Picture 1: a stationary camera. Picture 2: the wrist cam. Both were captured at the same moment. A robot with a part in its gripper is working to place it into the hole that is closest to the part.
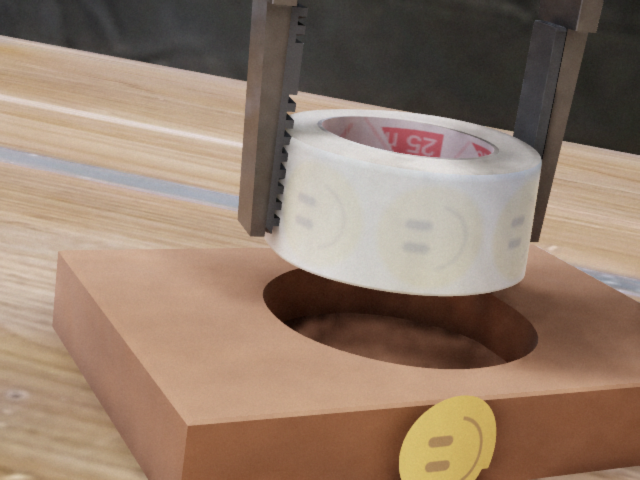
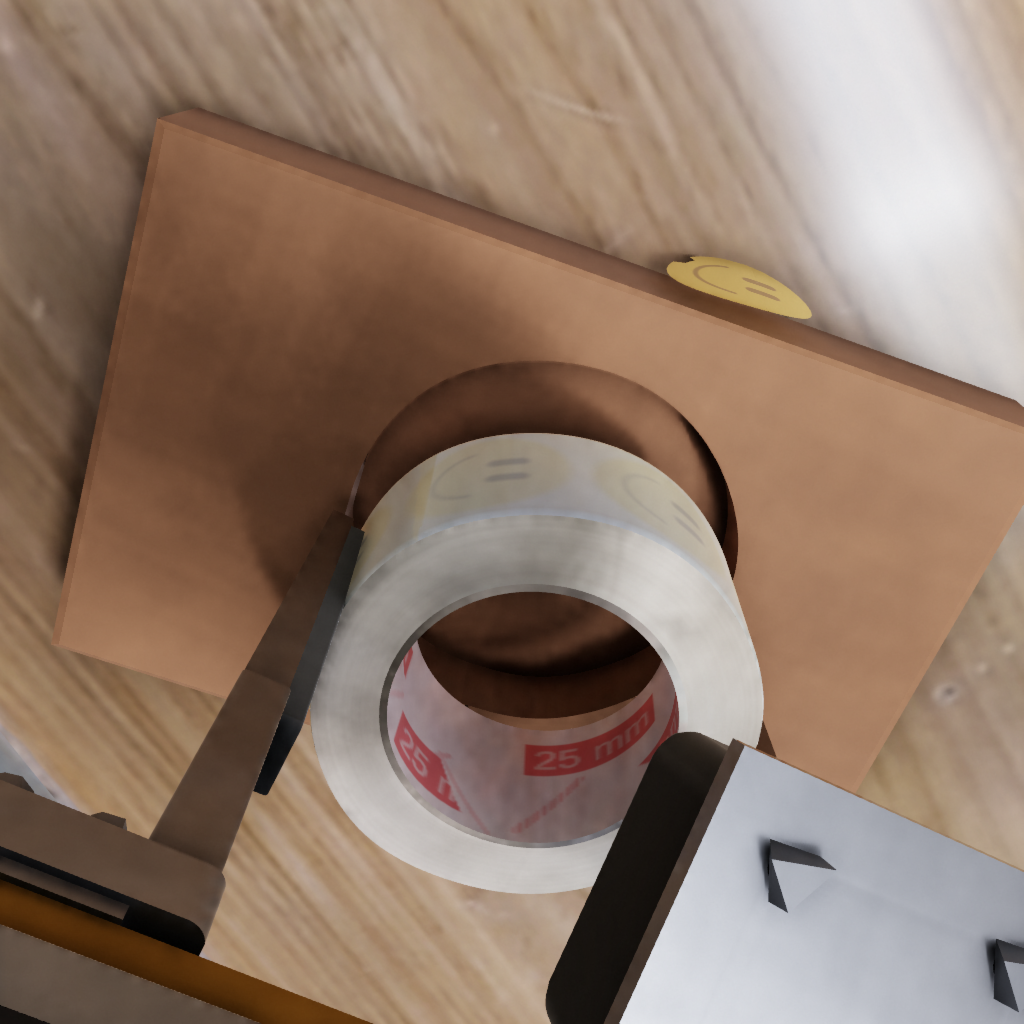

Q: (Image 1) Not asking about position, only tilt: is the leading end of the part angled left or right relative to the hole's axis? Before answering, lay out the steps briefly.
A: Leading end at (394, 252)
30 mm back along its center line: (410, 137)
If it were straight, that would be at (413, 137)
The difference has a component of 3.4 px left
At about 4.06 px/mm, that's 3.4 / 4.06 = 0.8 mm
Its back end leans asin(0.8 / 30) = 2° that way, so its leading end points right
Answer: right
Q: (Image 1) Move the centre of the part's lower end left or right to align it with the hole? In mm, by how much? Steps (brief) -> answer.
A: Leading end at (394, 252), hole at (401, 310)
Gap along the axis ≈ 14.1 mm
Pushed straight in, it lands at (386, 304)
Its miss has a component of 16.1 px left
Scale that way ≈ 3.91 px/mm
Offset = 16.1 / 3.91 = 4.1 mm
Answer: right, 4.1 mm
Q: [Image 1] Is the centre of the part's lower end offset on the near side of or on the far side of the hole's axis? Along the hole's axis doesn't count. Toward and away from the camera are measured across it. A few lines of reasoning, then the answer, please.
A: Image 1: leading end at (394, 252), hole at (401, 310)
Image 2: leading end at (533, 615), hole at (535, 551)
Let g be the gap along the axis, d the offset away from image 1's camera, and s the offset to the right in image 1
s ≈ -4.1 mm
In image 1 it looks 14.3 mm out along the axis: 0.94 g + 0.34 d = 14.3
In image 2 it looks 0.4 mm across the axis (right is positive): -0.75 d - 0.66 s = 0.4
Solving: g = 14.1 mm, d = 3.1 mm
Answer: far side
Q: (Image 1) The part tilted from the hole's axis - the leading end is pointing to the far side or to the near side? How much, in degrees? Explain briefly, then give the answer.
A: If it were straight, the part would be seen about 73° from end-on
It's seen about 74° from end-on
Its back end leans 74 - 73 = 1° to the far side, so its leading end points to the near side
Answer: near side, 1°
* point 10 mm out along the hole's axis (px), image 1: (407, 274)
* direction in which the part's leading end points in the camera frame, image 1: [-0.11, 0.95, 0.28]
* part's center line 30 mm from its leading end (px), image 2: (528, 720)
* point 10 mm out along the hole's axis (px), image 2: (533, 576)
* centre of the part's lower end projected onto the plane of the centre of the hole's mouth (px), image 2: (535, 577)
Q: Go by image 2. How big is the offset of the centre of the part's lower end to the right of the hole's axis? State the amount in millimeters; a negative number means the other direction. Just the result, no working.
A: 0.4
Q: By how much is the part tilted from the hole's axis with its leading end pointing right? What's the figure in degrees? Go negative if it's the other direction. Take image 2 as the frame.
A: -1
